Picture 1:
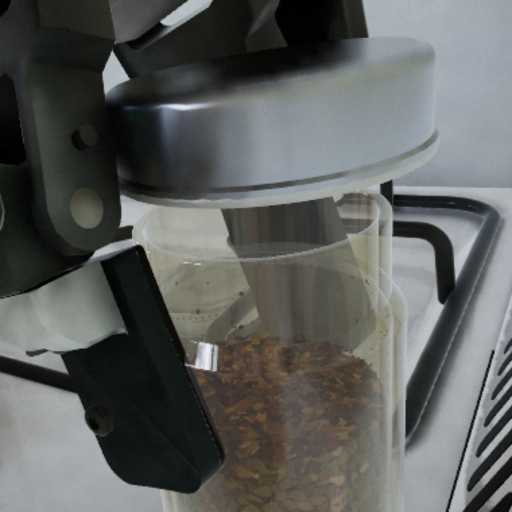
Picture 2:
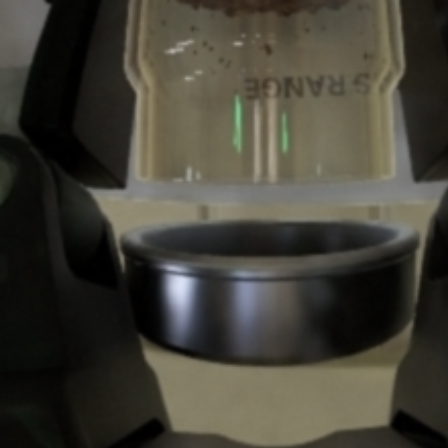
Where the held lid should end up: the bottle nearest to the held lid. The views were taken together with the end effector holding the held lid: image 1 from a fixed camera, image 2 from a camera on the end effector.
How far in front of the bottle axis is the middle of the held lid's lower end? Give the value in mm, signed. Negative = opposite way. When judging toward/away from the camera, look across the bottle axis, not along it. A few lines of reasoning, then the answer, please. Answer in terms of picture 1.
Picture 1: leading end at [264, 160], bottle at [255, 213]
Picture 2: leading end at [269, 232], bottle at [265, 180]
Let g be the gap along the axis, d the offset away from picture 1's camera, and s the offset to the right in picture 1
s ≈ 1.9 mm
In picture 1 it looks 7.7 mm out along the axis: 0.95 g + 0.32 d = 7.7
In picture 2 it looks 0.6 mm across the axis (right is positive): 0.82 d + 0.58 s = 0.6
Solving: g = 8.3 mm, d = -0.6 mm
Answer: +0.6

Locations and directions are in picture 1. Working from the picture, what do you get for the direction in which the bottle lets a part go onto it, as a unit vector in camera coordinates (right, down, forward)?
[0.17, 0.91, 0.38]

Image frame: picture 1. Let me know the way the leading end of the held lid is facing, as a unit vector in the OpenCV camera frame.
[0.17, 0.92, 0.36]

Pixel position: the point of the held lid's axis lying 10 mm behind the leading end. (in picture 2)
[270, 293]

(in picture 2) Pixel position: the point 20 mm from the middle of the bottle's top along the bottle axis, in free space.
[267, 306]

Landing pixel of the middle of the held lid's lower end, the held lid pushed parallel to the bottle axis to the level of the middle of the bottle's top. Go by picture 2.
[268, 180]

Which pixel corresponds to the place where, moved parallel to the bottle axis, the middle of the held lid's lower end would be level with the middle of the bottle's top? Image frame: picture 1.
[268, 213]
